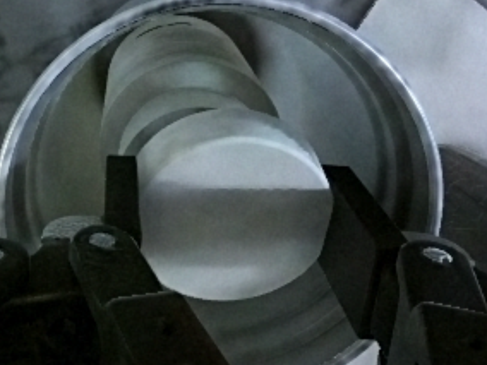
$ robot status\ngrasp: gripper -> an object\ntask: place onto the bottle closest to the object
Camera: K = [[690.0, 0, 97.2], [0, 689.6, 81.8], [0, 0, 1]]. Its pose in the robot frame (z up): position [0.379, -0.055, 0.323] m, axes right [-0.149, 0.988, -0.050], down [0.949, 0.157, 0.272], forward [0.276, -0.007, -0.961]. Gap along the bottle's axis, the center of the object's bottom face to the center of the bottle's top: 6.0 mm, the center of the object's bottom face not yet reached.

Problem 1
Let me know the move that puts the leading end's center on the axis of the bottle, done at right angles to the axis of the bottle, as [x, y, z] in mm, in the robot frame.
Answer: [1.7, -5.1, 0.0]
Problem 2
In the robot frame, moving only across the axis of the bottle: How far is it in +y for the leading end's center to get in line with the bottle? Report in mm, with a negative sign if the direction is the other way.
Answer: -5.1
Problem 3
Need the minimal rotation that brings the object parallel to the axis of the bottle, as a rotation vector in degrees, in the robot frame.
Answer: [4, -11, 0]
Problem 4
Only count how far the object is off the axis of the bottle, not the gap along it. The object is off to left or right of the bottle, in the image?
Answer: Right
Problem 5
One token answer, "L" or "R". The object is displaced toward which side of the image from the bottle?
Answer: R
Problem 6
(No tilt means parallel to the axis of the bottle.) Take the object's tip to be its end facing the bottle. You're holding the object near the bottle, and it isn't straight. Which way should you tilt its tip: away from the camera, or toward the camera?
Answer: away
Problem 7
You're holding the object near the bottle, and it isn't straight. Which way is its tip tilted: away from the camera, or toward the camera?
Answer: toward
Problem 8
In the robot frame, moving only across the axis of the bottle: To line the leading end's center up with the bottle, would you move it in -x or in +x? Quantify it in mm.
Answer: +x, 1.7 mm
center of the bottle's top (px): [197, 184]
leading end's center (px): [222, 191]
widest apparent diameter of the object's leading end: 197 px
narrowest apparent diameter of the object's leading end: 157 px
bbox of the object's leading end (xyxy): [125, 107, 320, 265]
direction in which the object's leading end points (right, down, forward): [0.01, -0.46, 0.89]
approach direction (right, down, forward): [0.05, -0.27, 0.96]
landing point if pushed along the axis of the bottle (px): [219, 181]
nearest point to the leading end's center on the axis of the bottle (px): [200, 194]
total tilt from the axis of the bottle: 12 degrees
